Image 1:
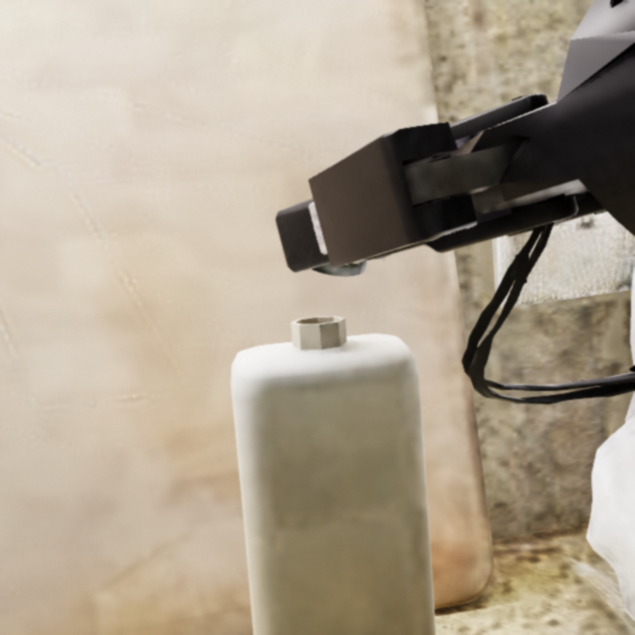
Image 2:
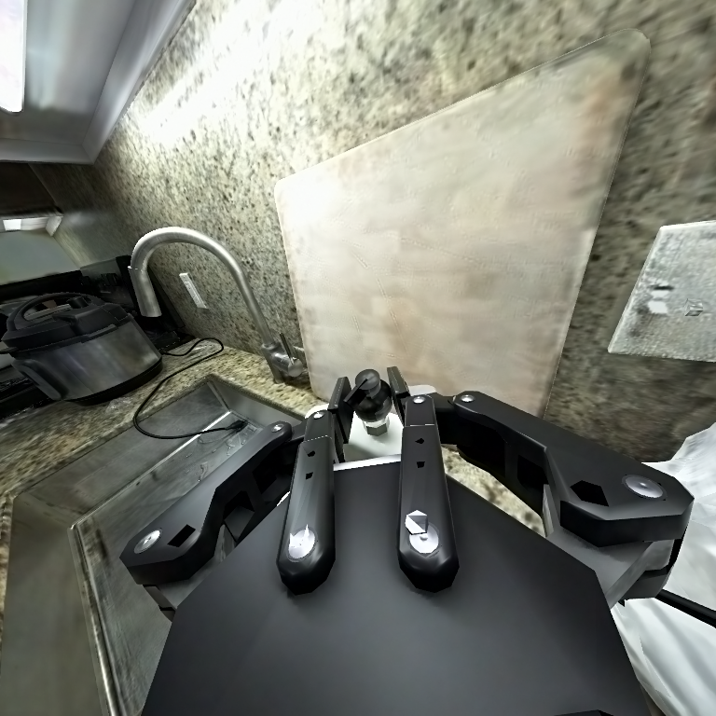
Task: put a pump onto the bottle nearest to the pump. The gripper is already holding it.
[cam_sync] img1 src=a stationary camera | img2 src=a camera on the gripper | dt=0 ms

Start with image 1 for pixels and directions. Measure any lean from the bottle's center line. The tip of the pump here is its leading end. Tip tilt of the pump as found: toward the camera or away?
As found, the tip is tilted 13° away from the camera.

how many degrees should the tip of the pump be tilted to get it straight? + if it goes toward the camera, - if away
+13°

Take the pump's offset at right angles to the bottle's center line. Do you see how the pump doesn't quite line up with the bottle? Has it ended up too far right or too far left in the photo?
It's ended up too far right.

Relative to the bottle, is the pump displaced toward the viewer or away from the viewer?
Toward the viewer

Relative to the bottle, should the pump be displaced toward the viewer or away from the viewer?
Away from the viewer
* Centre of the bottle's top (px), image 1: (318, 320)
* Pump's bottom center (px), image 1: (333, 264)
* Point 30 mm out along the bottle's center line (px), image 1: (311, 238)
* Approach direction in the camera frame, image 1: [0.07, 0.99, 0.14]
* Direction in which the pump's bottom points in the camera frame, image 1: [-0.16, 0.92, 0.35]
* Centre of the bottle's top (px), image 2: (375, 417)
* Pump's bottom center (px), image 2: (373, 404)
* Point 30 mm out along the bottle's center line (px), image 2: (369, 385)
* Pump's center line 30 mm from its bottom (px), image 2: (367, 379)
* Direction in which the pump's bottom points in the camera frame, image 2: [0.16, 0.63, 0.76]
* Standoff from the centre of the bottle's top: 20.5 mm
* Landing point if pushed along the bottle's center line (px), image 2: (377, 426)
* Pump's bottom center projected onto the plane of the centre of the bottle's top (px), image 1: (337, 321)
